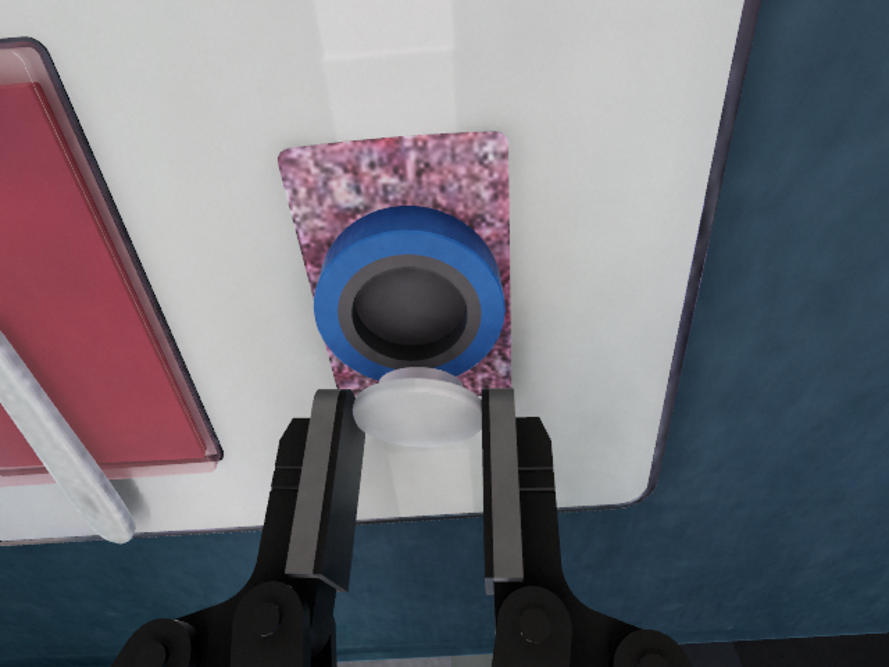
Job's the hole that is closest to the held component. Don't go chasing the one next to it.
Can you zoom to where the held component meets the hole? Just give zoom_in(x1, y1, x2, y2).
zoom_in(280, 160, 570, 450)
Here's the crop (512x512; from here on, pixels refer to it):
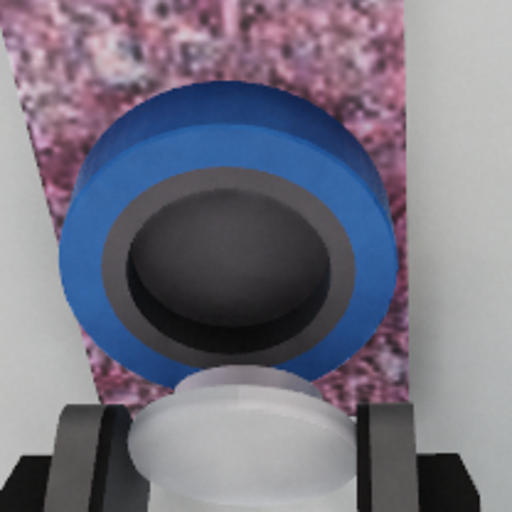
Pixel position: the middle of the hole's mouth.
(229, 276)
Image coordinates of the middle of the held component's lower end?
(248, 402)
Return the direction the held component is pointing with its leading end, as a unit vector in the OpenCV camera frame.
[0.02, -0.84, 0.54]
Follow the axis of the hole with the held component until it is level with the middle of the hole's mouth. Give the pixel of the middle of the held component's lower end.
(250, 275)
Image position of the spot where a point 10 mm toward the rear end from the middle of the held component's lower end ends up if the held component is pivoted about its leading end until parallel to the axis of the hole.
(246, 459)
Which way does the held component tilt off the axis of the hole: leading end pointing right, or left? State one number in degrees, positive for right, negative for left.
1
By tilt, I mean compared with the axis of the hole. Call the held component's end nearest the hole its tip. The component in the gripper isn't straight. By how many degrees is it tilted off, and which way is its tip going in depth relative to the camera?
20°, tip toward the camera
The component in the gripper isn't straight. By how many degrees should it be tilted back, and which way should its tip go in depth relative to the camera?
20°, tip away from the camera
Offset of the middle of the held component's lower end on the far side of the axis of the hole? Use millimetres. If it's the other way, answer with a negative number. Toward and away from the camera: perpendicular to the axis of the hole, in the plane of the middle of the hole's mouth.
0
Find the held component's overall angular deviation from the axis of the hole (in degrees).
20°
